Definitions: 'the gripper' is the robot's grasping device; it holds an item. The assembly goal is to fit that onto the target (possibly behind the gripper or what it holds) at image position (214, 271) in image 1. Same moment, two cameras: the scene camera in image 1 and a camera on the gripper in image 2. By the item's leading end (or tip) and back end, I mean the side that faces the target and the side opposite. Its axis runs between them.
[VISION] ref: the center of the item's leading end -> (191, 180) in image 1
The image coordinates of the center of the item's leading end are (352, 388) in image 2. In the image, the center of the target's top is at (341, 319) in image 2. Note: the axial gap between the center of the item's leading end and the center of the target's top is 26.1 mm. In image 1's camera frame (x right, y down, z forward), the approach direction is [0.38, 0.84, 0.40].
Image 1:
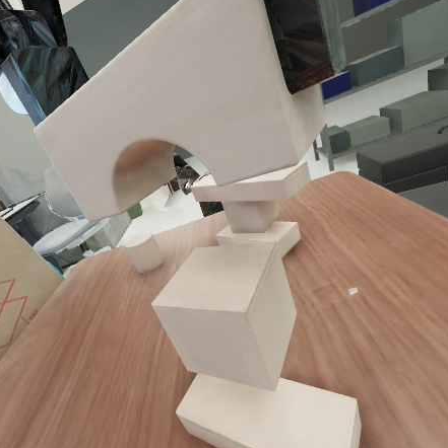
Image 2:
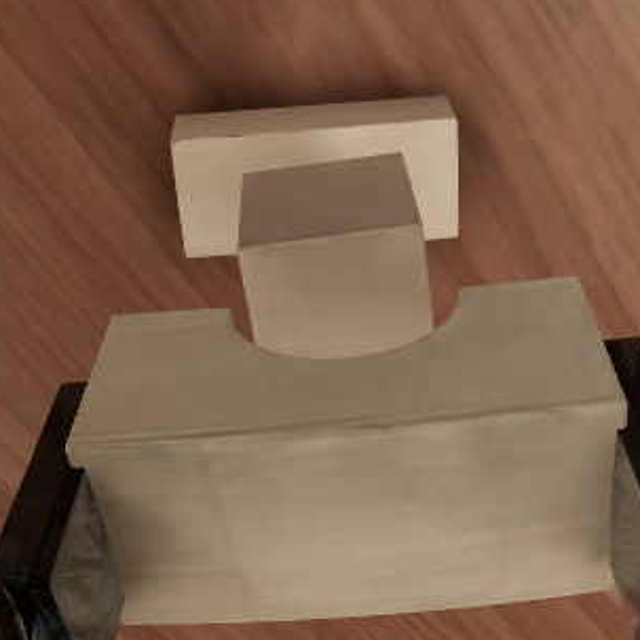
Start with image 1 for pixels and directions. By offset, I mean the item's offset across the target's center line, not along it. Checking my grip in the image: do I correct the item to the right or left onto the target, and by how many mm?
Left, 3.4 mm

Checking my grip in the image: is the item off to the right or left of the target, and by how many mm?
Right, 3.4 mm

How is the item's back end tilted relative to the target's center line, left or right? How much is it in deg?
2° left

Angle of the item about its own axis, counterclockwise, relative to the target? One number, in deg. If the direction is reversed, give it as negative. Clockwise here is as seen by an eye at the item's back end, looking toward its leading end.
-2

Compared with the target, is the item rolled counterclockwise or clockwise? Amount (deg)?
2° clockwise

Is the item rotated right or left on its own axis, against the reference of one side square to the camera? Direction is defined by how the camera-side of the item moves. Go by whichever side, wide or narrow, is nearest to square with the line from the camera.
left

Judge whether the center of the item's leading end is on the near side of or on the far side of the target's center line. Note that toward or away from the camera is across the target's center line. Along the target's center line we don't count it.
far side

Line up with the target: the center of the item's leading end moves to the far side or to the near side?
near side

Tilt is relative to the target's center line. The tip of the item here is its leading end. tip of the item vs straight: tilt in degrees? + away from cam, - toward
-3°

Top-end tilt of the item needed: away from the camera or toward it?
The top end needs tilting 3° toward the camera.
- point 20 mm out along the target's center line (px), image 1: (189, 210)
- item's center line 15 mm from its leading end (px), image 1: (168, 124)
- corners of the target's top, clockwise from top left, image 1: (194, 246), (278, 239), (246, 311), (148, 304)
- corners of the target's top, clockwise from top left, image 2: (233, 249), (425, 222), (441, 381), (265, 406)
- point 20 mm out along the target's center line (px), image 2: (350, 392)
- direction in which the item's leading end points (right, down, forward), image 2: [0.00, -0.33, 0.94]
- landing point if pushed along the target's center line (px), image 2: (341, 291)
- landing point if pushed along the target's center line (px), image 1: (222, 261)
